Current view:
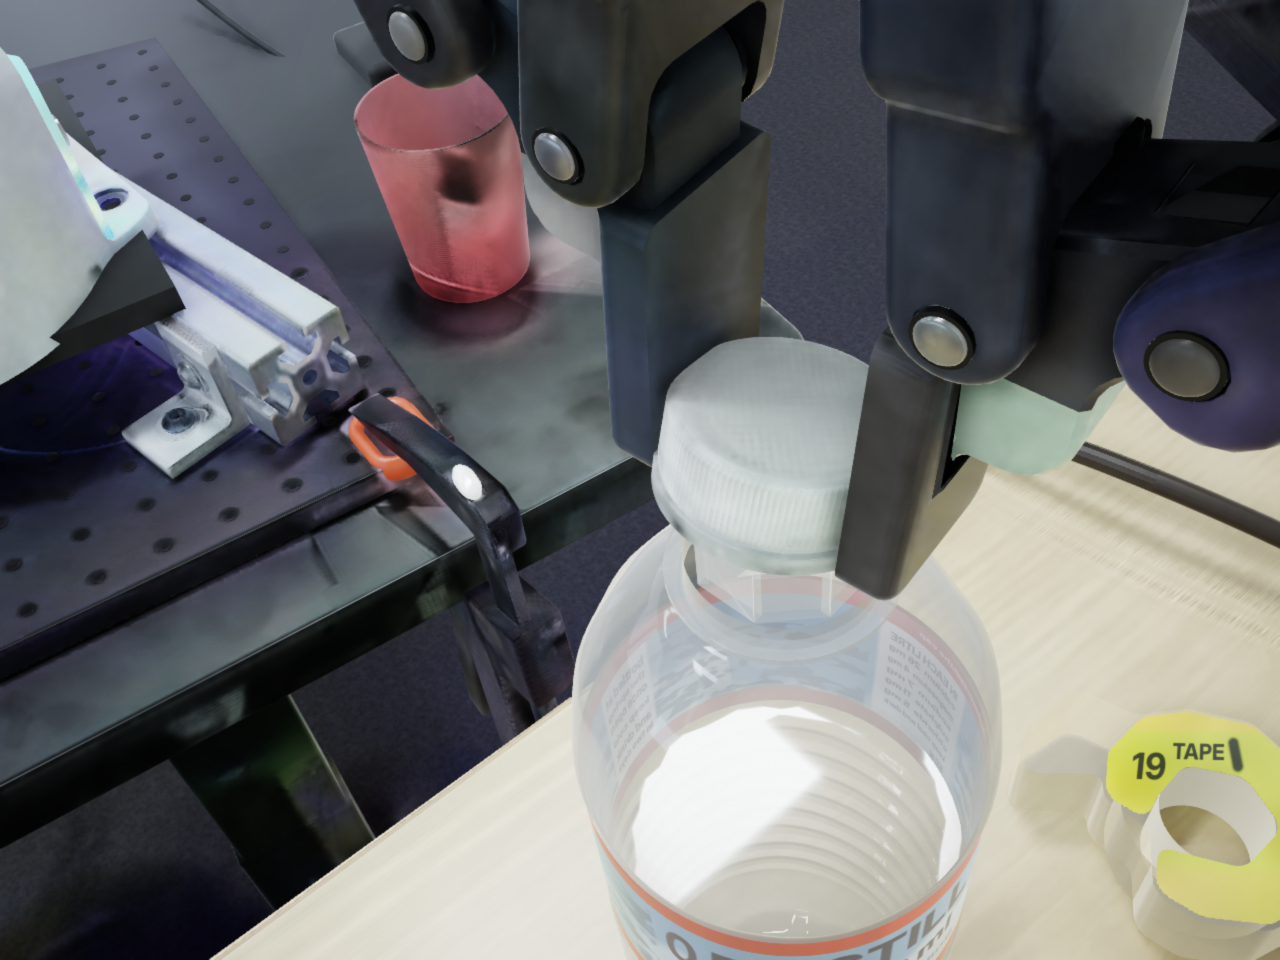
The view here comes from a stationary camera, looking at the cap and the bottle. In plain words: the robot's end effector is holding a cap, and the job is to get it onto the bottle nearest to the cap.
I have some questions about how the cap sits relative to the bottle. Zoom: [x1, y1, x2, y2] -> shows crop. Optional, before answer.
[580, 320, 910, 650]
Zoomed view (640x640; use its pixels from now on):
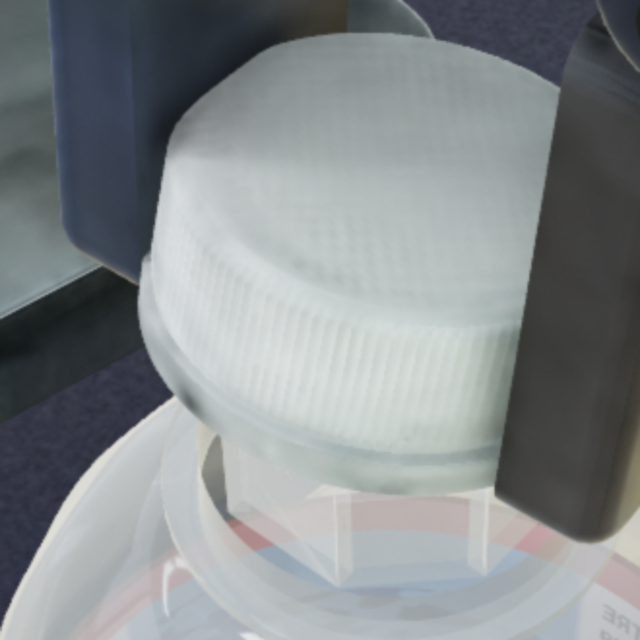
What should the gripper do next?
Swing the cap's rear end 9° left and 7° towards the camera, pivoting on its lower end. Move the cap 1.4 mm away from the camera. Then push it straight on.
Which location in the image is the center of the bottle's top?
(392, 357)
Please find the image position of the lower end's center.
(375, 324)
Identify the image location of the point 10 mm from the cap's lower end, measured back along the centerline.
(402, 196)
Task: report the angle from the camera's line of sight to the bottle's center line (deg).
41
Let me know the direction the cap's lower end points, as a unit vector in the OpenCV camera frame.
[-0.08, 0.74, 0.67]
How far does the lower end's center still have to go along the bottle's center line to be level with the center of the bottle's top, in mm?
4.7 mm
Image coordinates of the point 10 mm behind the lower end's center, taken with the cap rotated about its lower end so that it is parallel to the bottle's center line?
(374, 208)
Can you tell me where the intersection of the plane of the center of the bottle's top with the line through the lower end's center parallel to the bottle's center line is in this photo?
(376, 374)
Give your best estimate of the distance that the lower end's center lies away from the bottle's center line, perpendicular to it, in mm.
1.7
